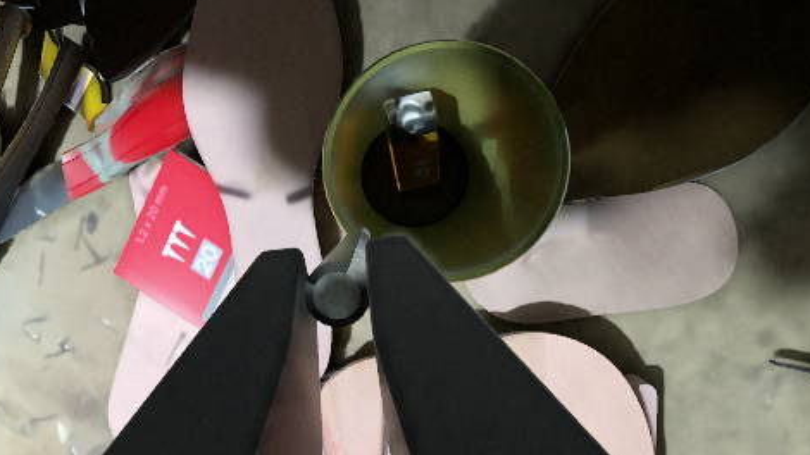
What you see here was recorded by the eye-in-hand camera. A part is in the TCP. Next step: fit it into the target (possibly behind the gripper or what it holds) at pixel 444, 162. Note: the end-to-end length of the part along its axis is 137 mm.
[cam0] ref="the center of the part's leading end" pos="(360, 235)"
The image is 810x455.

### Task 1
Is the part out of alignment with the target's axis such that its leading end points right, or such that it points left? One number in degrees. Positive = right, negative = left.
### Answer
0

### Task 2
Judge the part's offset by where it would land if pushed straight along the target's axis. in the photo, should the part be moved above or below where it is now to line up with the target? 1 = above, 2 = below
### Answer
1

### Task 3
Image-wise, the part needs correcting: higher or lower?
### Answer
Higher

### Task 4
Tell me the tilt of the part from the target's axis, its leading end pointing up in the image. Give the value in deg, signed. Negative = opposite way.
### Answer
-1

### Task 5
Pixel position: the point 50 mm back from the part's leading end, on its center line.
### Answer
(356, 243)

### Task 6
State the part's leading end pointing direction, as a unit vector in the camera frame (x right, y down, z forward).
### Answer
[0.10, -0.04, 0.99]

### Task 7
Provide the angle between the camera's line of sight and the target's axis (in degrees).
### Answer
7°

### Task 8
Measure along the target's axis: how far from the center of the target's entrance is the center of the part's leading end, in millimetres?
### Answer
Unclear when looking along the axis: roughly 0 to 14 mm. A side view would settle it.

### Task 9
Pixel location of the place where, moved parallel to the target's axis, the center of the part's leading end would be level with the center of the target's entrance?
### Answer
(360, 234)

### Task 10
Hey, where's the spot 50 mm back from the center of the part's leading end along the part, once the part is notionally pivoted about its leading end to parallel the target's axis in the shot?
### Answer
(358, 249)
